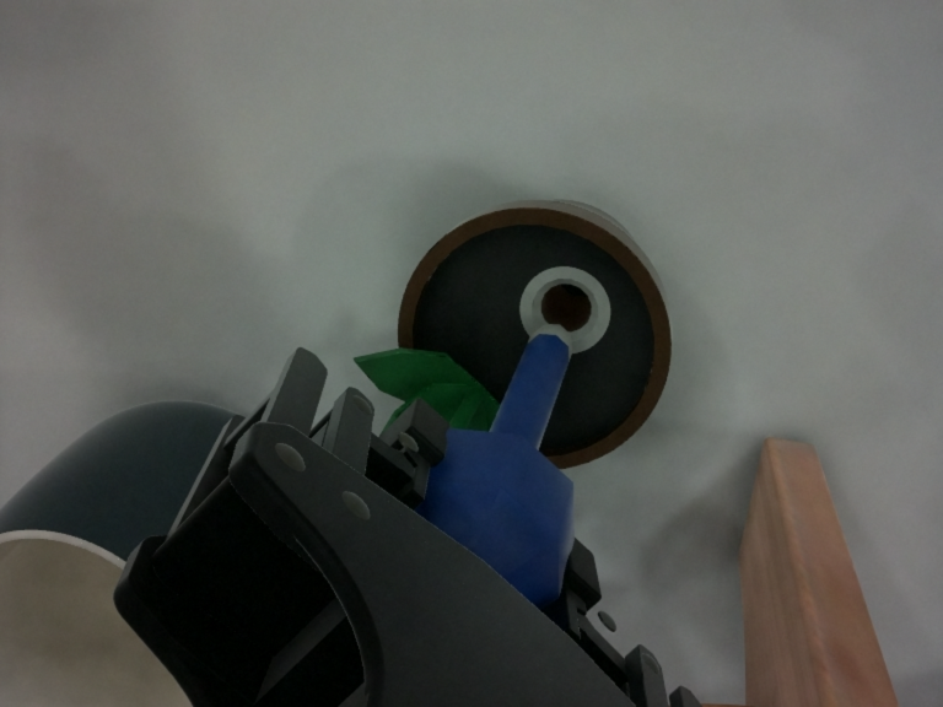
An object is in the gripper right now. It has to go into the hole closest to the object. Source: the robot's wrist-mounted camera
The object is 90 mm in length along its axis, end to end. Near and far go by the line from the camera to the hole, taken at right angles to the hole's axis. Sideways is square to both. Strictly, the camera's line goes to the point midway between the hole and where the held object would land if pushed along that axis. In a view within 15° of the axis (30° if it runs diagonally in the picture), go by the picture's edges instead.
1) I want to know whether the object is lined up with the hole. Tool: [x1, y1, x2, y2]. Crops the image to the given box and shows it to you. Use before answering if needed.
[480, 240, 650, 410]
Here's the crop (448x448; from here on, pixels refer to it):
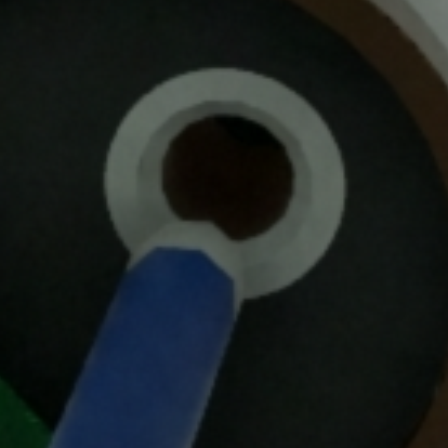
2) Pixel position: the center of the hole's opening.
(223, 186)
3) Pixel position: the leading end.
(193, 261)
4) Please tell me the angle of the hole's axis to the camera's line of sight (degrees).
18 degrees
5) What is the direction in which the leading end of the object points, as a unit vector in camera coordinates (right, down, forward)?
[0.25, -0.48, 0.84]
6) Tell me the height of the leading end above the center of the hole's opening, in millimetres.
1 mm
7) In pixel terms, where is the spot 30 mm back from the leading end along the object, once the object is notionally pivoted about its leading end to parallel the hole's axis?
(144, 372)
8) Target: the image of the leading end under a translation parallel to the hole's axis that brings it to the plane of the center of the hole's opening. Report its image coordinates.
(195, 256)
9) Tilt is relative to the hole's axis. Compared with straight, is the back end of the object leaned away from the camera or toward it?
Away from the camera
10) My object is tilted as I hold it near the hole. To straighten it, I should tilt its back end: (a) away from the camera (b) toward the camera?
b
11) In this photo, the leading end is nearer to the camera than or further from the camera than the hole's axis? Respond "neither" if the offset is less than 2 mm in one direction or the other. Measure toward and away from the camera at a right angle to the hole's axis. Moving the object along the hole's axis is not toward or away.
further
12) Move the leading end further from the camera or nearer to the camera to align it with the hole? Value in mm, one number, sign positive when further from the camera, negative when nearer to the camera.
-7
